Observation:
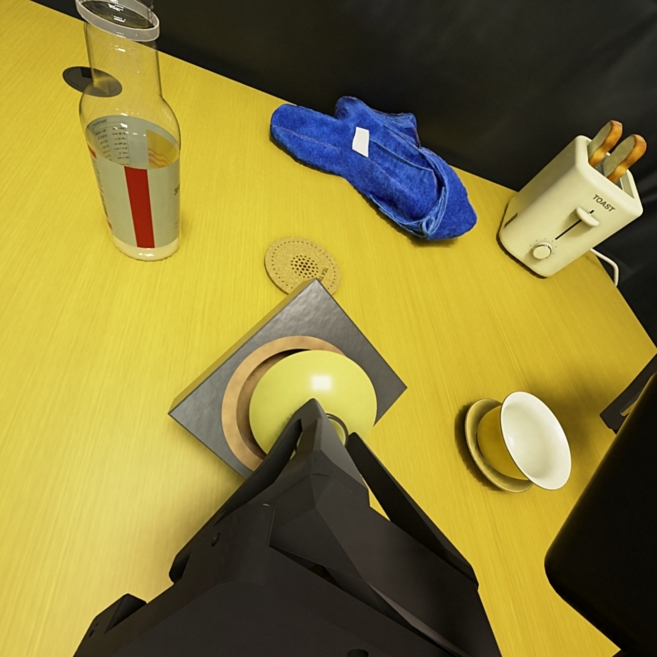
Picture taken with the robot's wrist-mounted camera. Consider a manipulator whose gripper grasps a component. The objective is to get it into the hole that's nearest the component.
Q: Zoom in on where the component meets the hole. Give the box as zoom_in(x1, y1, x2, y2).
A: zoom_in(230, 300, 490, 560)
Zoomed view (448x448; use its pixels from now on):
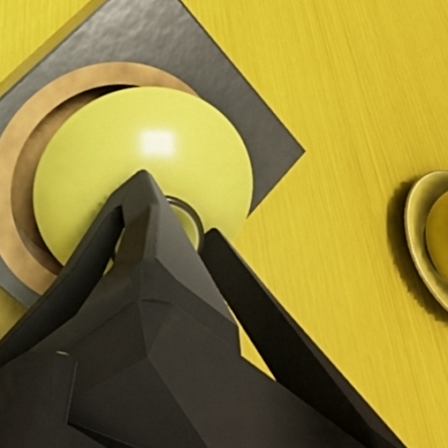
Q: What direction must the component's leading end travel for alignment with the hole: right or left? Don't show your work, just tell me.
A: Left
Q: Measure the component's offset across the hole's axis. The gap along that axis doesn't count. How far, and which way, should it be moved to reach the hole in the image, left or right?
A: 5.1 mm left
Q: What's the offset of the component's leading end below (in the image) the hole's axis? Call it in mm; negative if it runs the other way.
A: -3.2
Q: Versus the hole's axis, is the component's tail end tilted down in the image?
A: Yes
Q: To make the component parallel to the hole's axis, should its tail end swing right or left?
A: Right
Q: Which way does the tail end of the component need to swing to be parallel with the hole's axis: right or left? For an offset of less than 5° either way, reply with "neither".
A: Right
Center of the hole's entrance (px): (116, 185)
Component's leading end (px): (145, 191)
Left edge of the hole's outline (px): (10, 197)
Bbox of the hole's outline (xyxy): [10, 84, 209, 286]
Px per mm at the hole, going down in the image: 2.6
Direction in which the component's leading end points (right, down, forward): [-0.15, -0.19, 0.97]
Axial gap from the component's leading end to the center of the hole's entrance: 20.4 mm
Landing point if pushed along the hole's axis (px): (129, 176)
